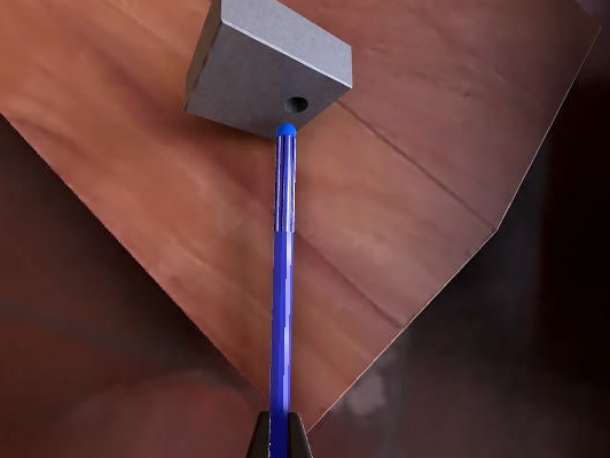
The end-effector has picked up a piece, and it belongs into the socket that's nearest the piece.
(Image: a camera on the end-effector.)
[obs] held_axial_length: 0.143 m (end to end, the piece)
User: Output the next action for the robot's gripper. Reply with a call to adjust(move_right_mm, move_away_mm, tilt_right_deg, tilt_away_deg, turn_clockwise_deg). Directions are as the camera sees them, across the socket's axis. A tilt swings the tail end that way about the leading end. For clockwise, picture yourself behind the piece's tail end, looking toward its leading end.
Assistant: adjust(3.3, -4.8, 1, -5, 0)
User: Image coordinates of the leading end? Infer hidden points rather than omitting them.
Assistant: [286, 126]
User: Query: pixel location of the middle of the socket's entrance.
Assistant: [296, 105]
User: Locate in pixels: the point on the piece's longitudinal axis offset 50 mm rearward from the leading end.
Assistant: [282, 270]
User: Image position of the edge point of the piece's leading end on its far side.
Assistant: [286, 131]
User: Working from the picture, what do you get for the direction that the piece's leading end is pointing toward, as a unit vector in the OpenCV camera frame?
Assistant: [0.03, -1.00, 0.07]
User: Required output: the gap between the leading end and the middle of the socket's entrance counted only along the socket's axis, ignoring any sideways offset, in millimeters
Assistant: 4.6 mm
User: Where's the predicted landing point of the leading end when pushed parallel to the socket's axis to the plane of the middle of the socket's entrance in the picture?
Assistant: [286, 114]
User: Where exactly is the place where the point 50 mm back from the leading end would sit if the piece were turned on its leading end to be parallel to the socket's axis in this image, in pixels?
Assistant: [285, 271]
